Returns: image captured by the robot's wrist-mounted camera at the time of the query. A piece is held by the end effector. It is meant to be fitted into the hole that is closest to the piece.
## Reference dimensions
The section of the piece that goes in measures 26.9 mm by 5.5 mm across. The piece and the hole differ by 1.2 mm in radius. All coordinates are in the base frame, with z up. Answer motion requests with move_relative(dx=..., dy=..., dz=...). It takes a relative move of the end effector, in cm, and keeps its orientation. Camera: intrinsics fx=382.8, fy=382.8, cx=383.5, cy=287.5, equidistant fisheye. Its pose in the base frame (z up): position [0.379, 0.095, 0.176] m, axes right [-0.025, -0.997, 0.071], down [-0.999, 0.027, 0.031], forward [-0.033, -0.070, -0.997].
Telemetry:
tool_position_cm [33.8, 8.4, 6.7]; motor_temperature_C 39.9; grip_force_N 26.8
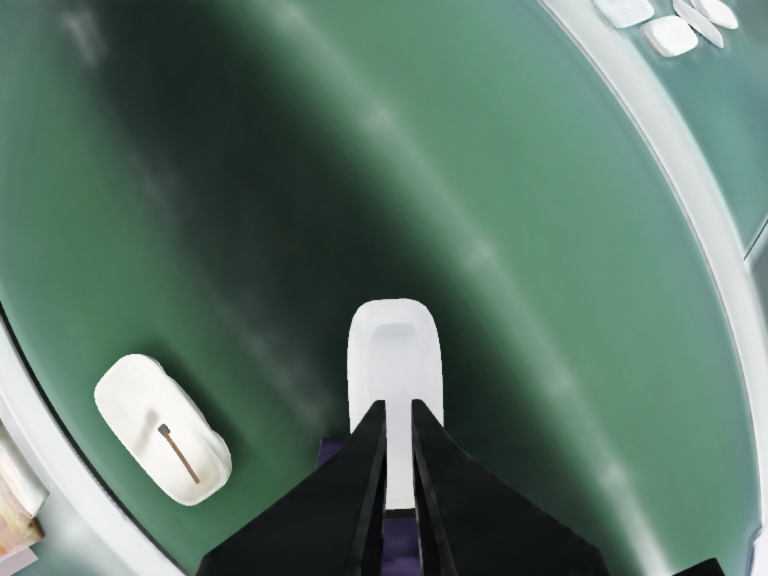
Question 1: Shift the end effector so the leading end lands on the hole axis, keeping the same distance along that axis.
move_relative(dx=0.0, dy=-0.1, dz=-0.3)
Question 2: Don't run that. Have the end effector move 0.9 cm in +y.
move_relative(dx=0.0, dy=0.9, dz=0.0)
